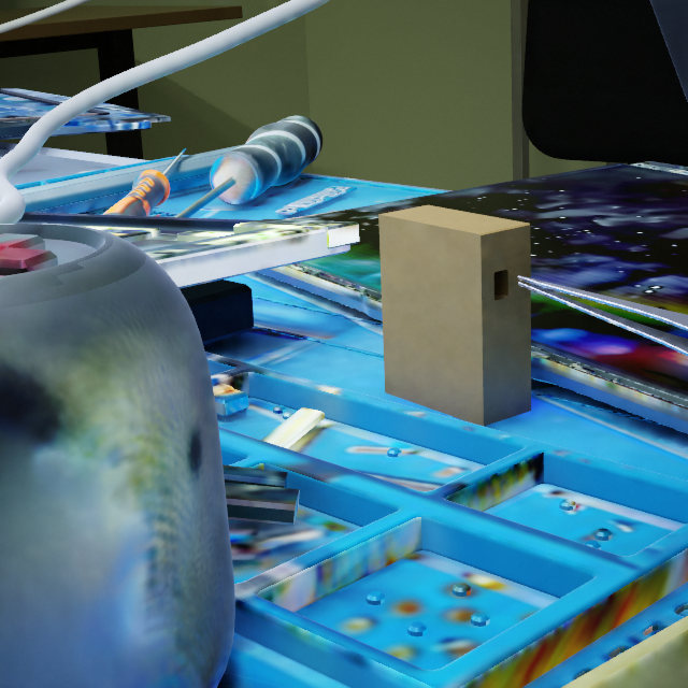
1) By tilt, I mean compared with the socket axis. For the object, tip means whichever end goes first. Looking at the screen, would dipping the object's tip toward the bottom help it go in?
Yes
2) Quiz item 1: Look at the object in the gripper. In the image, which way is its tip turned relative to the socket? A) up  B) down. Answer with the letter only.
A
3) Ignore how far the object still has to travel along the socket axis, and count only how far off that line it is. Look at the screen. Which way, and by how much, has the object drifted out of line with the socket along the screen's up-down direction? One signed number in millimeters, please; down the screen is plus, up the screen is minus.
-1.8 mm
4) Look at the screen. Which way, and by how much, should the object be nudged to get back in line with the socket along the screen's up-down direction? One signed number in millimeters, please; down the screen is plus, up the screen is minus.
+1.8 mm
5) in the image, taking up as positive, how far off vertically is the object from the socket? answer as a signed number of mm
+1.8 mm
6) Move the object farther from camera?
No
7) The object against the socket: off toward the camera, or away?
away
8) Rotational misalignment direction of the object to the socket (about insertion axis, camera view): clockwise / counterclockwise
counterclockwise
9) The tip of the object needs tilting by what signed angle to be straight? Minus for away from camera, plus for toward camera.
-7°
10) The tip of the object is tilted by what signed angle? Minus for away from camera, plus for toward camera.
+7°
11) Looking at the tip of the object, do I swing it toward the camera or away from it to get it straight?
Away
